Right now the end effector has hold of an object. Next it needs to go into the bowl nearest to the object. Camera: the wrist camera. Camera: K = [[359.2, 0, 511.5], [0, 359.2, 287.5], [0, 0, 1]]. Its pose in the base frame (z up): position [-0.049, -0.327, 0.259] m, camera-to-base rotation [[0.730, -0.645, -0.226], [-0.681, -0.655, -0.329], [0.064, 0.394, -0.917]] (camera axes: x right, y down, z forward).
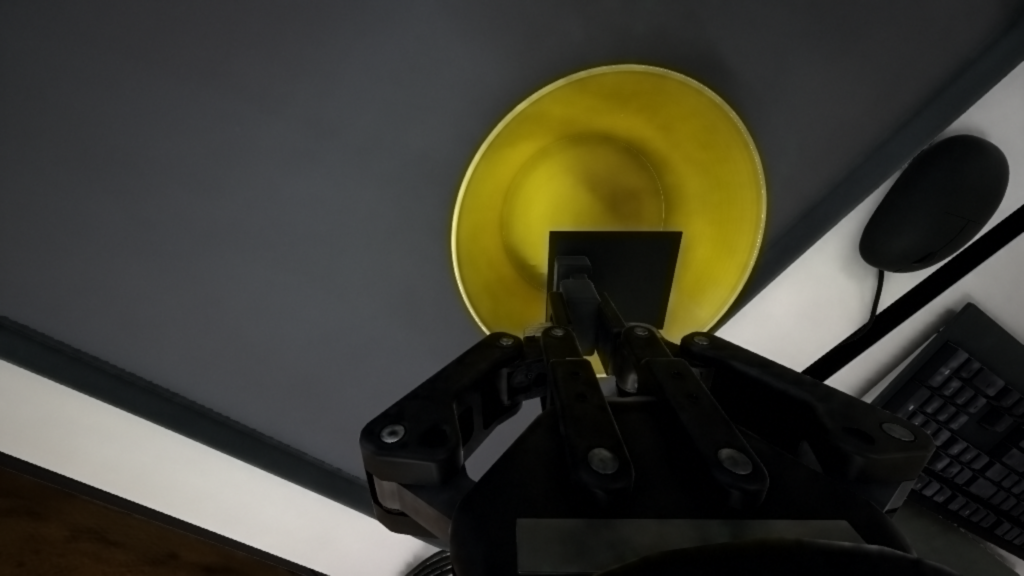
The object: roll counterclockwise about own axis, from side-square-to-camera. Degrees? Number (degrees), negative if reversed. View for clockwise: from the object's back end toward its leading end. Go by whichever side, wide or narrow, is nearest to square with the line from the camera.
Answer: -33

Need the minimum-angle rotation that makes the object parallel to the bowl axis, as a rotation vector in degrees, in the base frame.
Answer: [2, 4, 0]

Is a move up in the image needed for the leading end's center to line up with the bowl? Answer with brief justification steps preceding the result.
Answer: Leading end at [609, 282], bowl at [611, 248]
Gap along the axis ≈ 3.9 mm
Pushed straight in, it lands at [606, 279]
Its miss has a component of 31.8 px down in the image
Scale that way ≈ 1.66 px/mm
Offset = 31.8 / 1.66 = 19.2 mm
Answer: Yes

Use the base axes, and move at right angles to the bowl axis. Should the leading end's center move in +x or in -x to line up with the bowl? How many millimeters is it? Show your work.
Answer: Move right ≈ 0.3 mm, along [0.73, -0.68, 0.00]
Move down in the image ≈ -19.2 mm, along [-0.68, -0.73, 0.00]
x: 0.3 × 0.73 + -19.2 × -0.68 = 13.3 mm
Answer: +x, 13.3 mm

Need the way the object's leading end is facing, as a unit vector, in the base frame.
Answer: [0.07, -0.03, -1.00]

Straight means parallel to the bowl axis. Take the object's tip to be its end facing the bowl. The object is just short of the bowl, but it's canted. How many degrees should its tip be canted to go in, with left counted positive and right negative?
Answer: +4°

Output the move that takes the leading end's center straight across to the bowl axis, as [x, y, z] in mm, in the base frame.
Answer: [13.3, 13.8, 0.0]

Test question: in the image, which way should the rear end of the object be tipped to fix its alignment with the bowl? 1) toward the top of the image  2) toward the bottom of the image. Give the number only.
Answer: 1

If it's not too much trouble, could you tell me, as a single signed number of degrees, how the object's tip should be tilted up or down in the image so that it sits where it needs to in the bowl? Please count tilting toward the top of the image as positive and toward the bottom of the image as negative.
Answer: -2°

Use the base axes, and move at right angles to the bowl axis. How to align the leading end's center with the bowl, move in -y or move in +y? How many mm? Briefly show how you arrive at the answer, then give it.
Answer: Move right ≈ 0.3 mm, along [0.73, -0.68, 0.00]
Move down in the image ≈ -19.2 mm, along [-0.68, -0.73, 0.00]
y: 0.3 × -0.68 + -19.2 × -0.73 = 13.8 mm
Answer: +y, 13.8 mm
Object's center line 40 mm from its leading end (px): [628, 316]
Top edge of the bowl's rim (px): [631, 70]
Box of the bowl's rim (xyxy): [456, 71, 762, 373]
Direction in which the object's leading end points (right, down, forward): [0.01, -0.42, 0.91]
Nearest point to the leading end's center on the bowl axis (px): [613, 250]
